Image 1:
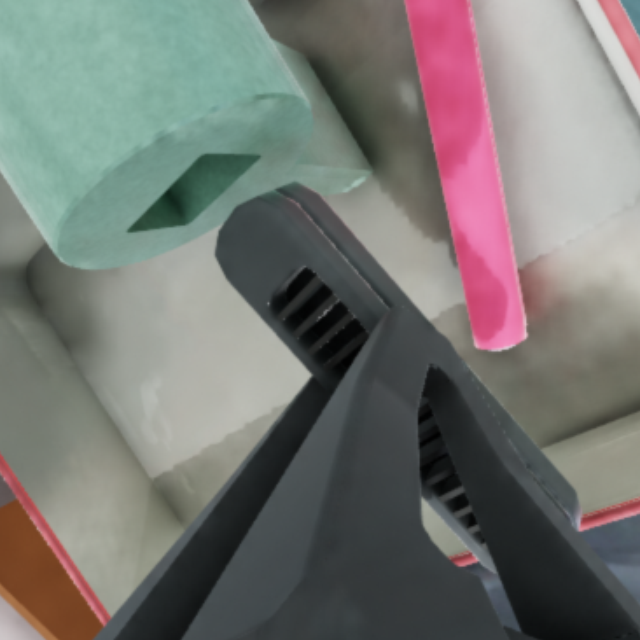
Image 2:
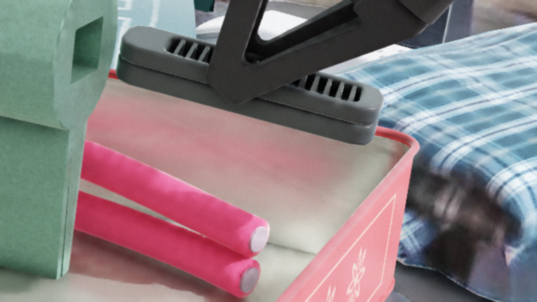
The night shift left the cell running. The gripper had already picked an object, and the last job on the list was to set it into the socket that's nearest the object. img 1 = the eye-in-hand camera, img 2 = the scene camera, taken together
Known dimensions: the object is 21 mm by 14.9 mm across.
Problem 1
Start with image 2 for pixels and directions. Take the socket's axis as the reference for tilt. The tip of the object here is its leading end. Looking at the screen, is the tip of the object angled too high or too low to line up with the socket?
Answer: Too high
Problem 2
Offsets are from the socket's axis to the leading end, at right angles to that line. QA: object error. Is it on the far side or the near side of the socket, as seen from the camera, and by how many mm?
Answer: Far side, 8.3 mm
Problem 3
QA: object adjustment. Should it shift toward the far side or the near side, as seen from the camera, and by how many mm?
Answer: Near side, 8.3 mm
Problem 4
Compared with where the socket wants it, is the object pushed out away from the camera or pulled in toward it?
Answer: Pushed out
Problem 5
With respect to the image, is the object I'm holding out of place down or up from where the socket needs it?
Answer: up
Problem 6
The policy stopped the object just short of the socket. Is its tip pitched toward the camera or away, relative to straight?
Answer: Its tip is pitched toward the camera.
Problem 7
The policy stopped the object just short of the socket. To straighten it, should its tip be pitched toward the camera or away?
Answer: Its tip should be pitched away from the camera.
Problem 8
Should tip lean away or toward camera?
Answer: away
